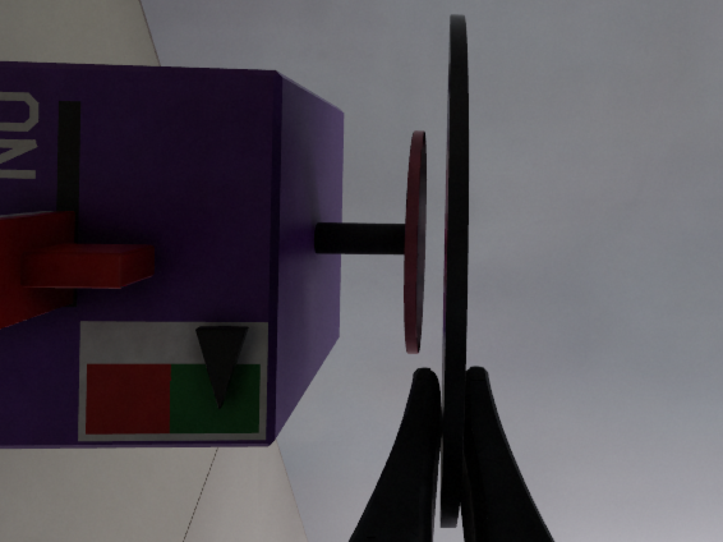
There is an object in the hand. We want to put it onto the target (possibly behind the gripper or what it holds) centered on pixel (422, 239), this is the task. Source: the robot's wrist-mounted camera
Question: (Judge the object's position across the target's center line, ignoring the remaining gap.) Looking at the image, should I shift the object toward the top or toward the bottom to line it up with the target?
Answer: Shift it toward the top of the image.
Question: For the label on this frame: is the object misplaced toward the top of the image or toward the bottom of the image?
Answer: Bottom
